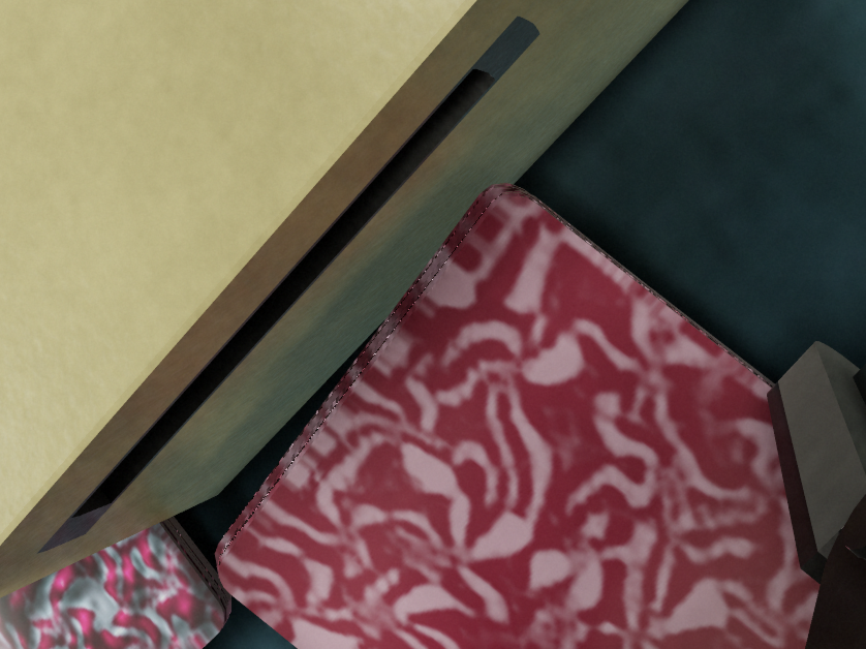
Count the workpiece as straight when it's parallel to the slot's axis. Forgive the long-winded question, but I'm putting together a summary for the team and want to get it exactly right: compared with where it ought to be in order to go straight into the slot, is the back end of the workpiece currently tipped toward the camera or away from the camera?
Away

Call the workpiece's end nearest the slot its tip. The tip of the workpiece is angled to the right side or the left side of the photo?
It is angled to the left side.

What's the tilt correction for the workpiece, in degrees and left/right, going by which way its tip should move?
11° right

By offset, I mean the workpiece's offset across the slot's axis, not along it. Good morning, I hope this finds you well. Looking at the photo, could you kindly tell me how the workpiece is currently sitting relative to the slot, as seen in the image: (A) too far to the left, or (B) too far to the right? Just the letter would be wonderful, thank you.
B

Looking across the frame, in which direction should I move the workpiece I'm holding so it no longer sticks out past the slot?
To the left.

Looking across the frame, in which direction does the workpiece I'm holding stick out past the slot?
To the right.

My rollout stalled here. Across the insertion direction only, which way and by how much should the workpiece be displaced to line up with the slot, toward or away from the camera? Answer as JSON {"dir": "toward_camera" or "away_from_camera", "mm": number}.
{"dir": "toward_camera", "mm": 14.9}
